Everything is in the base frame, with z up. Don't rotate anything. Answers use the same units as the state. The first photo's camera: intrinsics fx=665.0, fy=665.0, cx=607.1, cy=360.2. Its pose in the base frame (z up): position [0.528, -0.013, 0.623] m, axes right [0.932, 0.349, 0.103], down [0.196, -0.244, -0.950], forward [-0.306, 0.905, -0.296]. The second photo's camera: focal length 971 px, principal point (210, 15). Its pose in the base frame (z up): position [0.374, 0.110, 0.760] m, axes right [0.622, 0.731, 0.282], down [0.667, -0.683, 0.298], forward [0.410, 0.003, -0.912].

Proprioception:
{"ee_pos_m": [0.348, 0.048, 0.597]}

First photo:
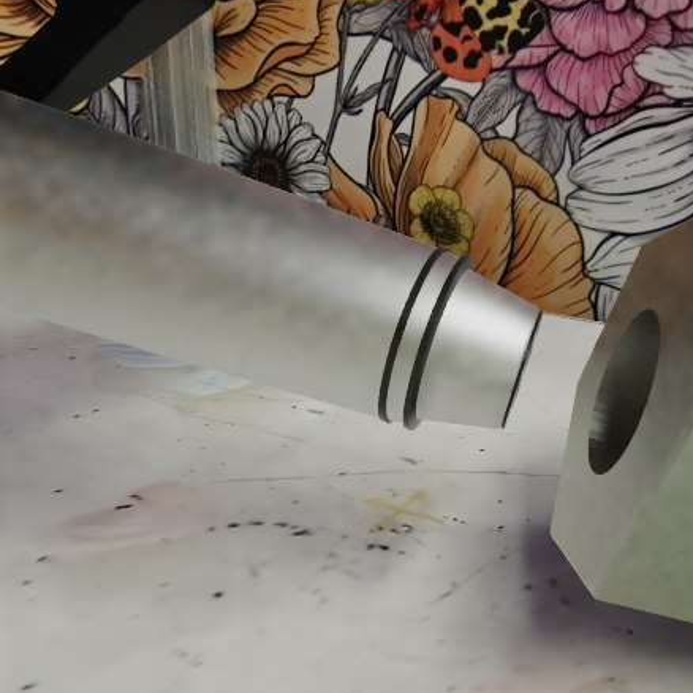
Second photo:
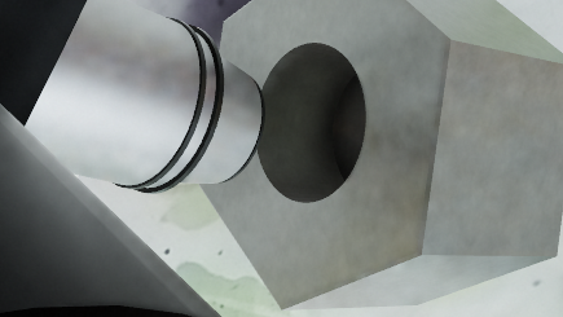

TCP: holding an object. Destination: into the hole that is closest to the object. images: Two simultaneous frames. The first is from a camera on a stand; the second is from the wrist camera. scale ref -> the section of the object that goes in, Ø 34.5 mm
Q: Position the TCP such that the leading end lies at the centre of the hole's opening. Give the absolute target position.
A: [0.364, 0.061, 0.592]
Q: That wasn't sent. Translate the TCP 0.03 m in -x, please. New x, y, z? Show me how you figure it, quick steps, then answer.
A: Now at [0.348, 0.048, 0.597]
Move by [-0.030, 0.000, 0.000]
x: 0.348 - 0.030 = 0.318
y: 0.048 + 0.000 = 0.048
z: 0.597 + 0.000 = 0.597
=> [0.318, 0.048, 0.597]
